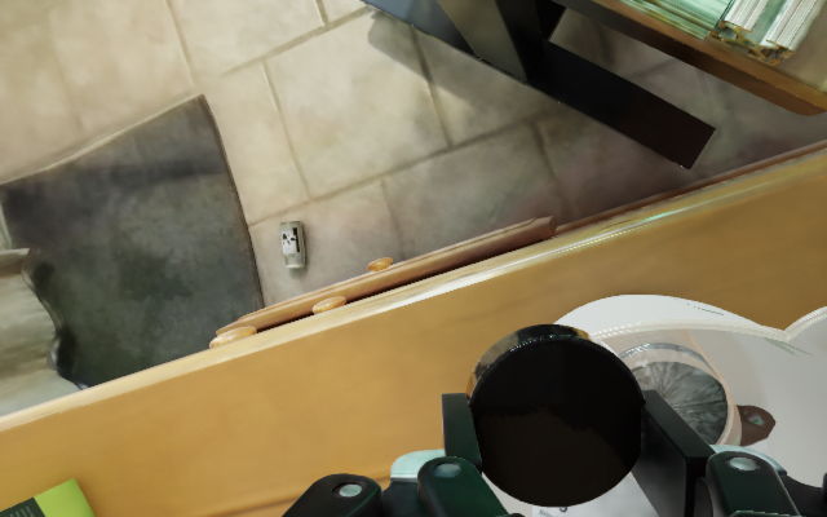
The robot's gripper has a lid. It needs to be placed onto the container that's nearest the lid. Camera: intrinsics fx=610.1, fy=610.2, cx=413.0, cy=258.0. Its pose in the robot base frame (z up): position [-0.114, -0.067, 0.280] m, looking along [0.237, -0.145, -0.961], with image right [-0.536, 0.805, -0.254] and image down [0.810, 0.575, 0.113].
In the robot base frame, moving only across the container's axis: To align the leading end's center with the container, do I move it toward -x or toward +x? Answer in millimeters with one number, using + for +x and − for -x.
-7.9
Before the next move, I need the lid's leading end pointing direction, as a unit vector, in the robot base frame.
[0.11, -0.21, -0.97]
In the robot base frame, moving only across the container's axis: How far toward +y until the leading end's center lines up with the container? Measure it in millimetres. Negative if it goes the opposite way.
35.6
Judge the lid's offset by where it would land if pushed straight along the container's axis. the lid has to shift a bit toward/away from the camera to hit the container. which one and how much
away, 19.0 mm
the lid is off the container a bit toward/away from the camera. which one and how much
toward, 19.0 mm
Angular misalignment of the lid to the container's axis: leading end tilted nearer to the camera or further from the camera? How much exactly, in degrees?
Nearer, 4°
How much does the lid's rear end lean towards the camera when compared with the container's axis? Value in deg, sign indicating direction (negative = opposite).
-4
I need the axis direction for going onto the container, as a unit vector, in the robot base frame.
[0.00, 0.00, -1.00]
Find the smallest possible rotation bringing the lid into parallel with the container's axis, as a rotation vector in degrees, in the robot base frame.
[12, 6, 0]
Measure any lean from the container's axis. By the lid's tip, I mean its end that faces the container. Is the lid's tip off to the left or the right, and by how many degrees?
The left, 13°
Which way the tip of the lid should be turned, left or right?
It should be turned to the right.
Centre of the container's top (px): [660, 409]
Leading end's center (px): [547, 405]
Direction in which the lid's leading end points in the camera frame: [0.02, -0.14, 0.99]
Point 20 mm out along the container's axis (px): [670, 434]
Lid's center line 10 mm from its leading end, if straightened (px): [545, 419]
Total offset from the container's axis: 36.4 mm
